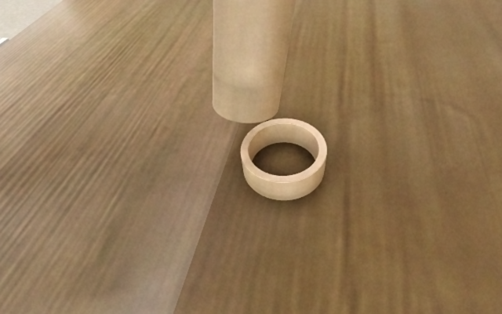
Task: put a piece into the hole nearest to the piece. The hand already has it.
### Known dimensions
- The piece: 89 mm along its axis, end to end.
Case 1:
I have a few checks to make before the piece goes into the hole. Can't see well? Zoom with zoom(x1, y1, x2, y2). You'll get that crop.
zoom(140, 0, 390, 250)
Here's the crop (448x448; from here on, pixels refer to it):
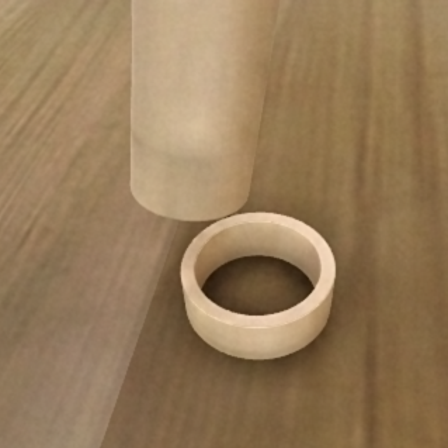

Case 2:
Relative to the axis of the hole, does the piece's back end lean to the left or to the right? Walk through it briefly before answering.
Bottom at (189, 189)
30 mm back along its center line: (198, 70)
If it were straight, that would be at (176, 79)
The difference has a component of 21.7 px to the right
At about 4.68 px/mm, that's 21.7 / 4.68 = 4.6 mm
Its back end leans asin(4.6 / 30) = 9° that way, so its bottom points to the left
Answer: right

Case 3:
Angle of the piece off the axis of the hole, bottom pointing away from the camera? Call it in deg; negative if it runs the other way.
-8

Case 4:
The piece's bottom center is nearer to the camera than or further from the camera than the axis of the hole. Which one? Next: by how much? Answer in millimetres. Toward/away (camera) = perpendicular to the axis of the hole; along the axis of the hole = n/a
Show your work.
Bottom at (189, 189), hole at (256, 264)
Gap along the axis ≈ 18.4 mm
Pushed straight in, it lands at (196, 240)
Its miss has a component of 28.4 px further from the camera
Scale that way ≈ 2.71 px/mm
Offset = 28.4 / 2.71 = 10.5 mm
Answer: 10.5 mm further
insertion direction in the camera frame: [0.08, 0.64, 0.76]
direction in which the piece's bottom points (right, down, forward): [-0.07, 0.75, 0.66]
